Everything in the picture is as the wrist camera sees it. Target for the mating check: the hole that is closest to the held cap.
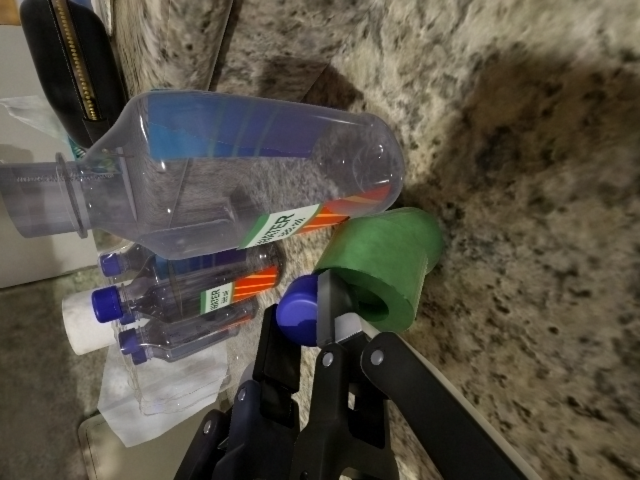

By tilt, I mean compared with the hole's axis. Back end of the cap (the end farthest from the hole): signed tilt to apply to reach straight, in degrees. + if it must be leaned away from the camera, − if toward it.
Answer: 28°
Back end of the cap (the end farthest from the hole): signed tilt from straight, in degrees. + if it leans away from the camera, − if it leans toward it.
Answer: -28°
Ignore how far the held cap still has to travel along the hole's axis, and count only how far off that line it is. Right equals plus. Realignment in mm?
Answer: 20.5 mm
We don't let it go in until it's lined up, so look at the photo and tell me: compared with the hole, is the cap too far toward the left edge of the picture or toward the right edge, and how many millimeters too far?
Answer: Toward the left edge, 20.5 mm
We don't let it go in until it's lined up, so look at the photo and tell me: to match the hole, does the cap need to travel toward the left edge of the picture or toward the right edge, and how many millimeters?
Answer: Toward the right edge, 20.5 mm
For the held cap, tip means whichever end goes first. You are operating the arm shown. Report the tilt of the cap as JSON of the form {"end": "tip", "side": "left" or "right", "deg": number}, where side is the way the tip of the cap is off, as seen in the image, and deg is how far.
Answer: {"end": "tip", "side": "left", "deg": 4}
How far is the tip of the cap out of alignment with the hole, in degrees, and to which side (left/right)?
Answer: 4 degrees, left
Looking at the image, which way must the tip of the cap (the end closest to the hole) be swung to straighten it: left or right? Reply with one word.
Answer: right
